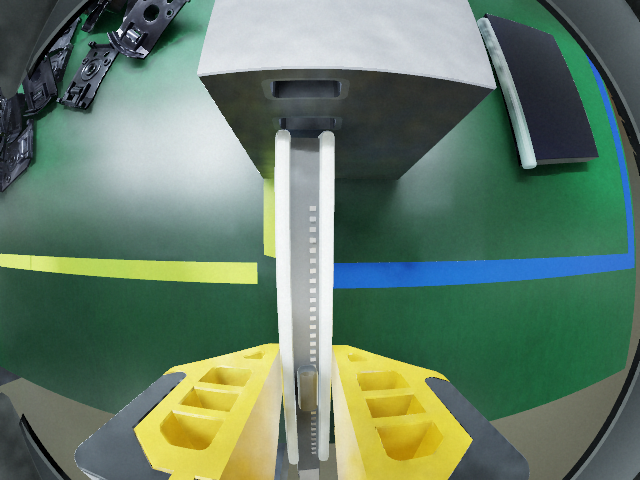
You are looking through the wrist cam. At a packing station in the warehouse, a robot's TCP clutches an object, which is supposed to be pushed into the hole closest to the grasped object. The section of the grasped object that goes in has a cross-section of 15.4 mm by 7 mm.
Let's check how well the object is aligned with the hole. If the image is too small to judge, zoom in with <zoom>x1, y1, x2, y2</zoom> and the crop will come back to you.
<zoom>140, 40, 460, 360</zoom>
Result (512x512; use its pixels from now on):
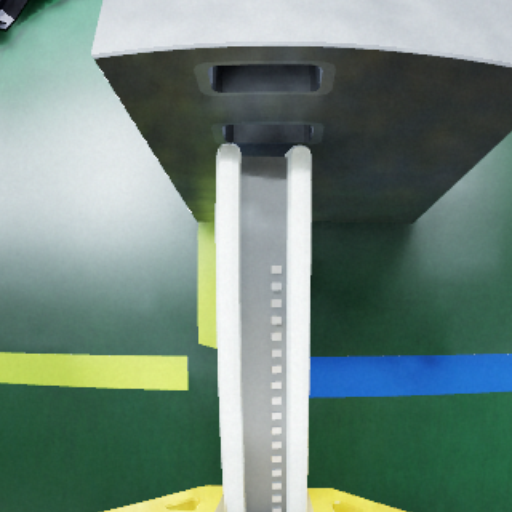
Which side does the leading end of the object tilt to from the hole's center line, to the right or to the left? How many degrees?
0°
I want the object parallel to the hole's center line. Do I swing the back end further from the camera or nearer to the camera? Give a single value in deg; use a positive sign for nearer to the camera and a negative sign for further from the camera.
13
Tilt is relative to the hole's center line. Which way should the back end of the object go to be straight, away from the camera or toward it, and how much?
Toward the camera, 13 degrees.
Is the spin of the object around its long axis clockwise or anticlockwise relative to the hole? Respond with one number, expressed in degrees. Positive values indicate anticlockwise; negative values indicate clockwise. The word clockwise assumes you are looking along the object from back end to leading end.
-9
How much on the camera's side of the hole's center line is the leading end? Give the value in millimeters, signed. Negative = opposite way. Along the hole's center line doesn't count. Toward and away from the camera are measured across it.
4.9
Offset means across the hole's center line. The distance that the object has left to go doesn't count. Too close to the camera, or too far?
Too close.
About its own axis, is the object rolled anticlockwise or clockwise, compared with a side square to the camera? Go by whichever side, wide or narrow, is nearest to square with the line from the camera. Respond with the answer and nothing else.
Clockwise
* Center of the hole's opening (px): (267, 133)
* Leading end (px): (263, 146)
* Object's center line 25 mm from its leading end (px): (262, 294)
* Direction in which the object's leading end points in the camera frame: [0.00, -0.99, -0.17]
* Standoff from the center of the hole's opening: 4.8 mm
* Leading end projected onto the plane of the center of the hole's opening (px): (263, 121)
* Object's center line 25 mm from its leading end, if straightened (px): (261, 294)
